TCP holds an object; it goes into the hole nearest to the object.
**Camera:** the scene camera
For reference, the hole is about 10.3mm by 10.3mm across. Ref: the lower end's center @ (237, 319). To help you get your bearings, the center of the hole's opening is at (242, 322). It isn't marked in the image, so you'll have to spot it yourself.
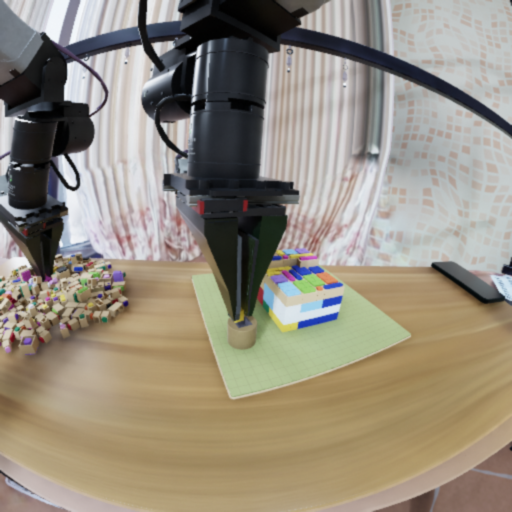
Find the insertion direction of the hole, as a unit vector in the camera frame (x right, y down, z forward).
[-0.06, 0.93, 0.37]
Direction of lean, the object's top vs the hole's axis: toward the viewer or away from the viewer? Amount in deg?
Unclear from this view: probably between 11° toward and 21° away. A closer look or another angle would help.
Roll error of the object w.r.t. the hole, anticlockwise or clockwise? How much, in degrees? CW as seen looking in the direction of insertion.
Unclear from this view: probably between 29° clockwise and 13° anticlockwise. A closer look or another angle would help.
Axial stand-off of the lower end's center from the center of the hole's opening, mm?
6.1 mm
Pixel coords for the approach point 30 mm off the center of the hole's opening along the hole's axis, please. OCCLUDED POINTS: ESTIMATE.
(243, 291)
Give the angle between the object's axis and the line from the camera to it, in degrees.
55
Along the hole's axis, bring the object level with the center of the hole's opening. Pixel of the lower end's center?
(236, 325)
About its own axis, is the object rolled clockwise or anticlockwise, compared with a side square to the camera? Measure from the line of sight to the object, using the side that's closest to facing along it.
anticlockwise
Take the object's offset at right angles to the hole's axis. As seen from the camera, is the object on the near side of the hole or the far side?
near
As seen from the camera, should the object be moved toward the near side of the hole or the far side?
far
